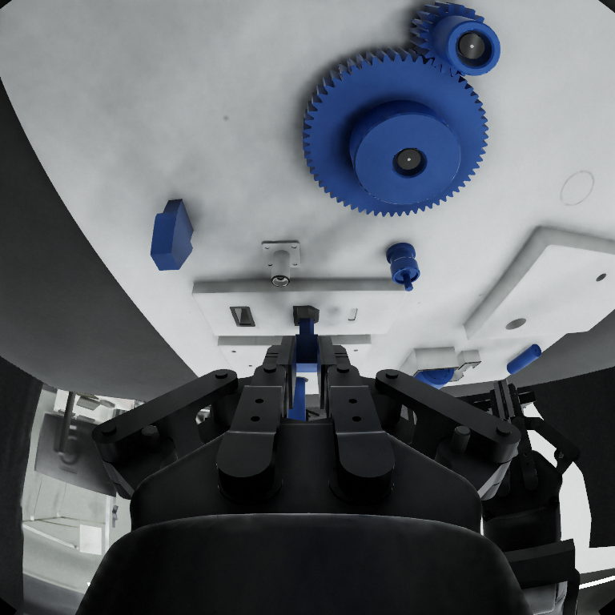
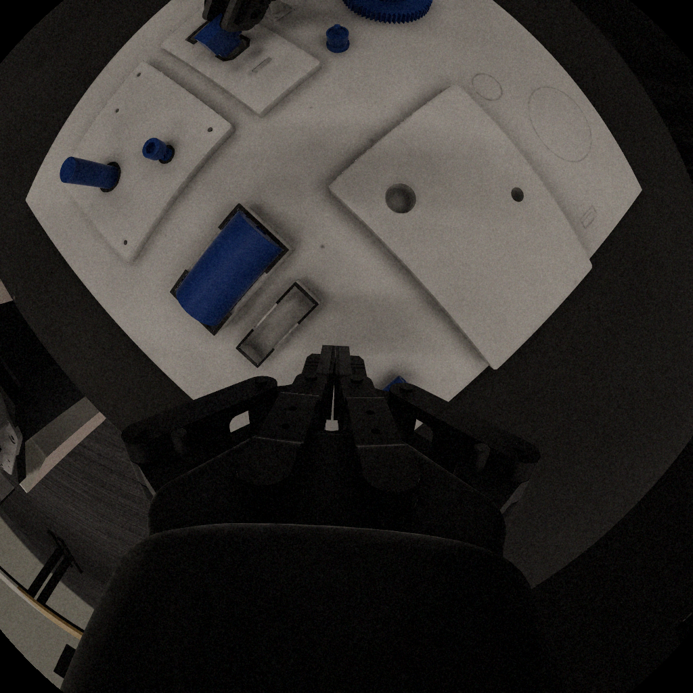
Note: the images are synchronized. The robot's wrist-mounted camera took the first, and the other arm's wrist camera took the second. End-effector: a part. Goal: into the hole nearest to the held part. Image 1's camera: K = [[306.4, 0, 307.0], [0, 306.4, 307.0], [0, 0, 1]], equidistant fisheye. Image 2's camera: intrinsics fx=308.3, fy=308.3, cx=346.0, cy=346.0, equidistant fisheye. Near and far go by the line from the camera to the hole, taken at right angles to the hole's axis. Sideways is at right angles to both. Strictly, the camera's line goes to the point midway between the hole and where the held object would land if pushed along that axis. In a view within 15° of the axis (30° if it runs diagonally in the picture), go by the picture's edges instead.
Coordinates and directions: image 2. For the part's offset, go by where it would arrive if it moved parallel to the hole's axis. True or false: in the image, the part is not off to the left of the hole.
False
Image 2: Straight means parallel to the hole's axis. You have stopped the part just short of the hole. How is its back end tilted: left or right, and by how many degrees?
Left, 6°
